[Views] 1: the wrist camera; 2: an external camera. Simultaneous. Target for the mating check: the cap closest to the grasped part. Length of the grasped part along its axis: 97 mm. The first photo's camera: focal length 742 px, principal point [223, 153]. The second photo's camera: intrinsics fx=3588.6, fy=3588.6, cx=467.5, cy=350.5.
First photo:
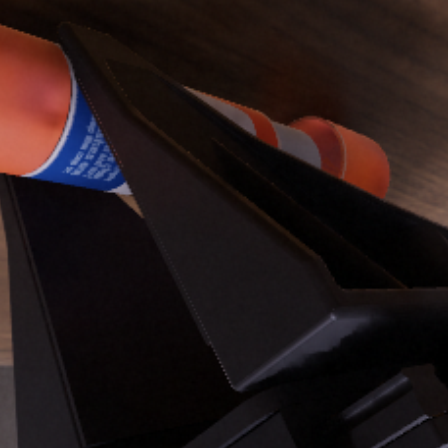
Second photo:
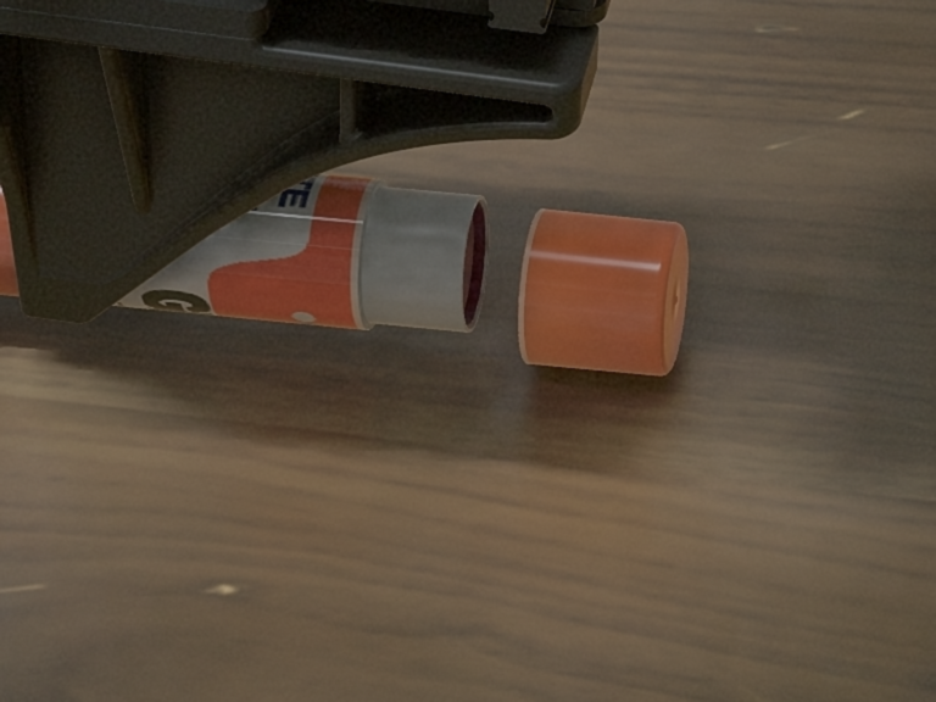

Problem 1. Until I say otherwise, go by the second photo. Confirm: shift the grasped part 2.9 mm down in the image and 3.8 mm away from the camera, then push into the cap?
Yes. It's already straight, so go ahead.
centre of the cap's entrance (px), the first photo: [303, 163]
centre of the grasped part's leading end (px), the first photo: [285, 172]
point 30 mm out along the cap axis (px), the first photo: [233, 140]
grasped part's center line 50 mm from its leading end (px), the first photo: [145, 136]
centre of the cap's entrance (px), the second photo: [534, 286]
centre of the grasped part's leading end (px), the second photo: [476, 264]
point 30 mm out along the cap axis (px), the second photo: [368, 270]
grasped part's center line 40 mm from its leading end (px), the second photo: [254, 243]
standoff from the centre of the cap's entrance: 9.9 mm
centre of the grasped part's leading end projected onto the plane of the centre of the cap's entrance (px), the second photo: [531, 269]
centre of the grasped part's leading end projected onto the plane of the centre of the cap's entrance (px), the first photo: [307, 179]
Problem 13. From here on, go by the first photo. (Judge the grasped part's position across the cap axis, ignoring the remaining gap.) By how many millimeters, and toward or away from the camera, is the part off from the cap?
2.8 mm toward the camera.
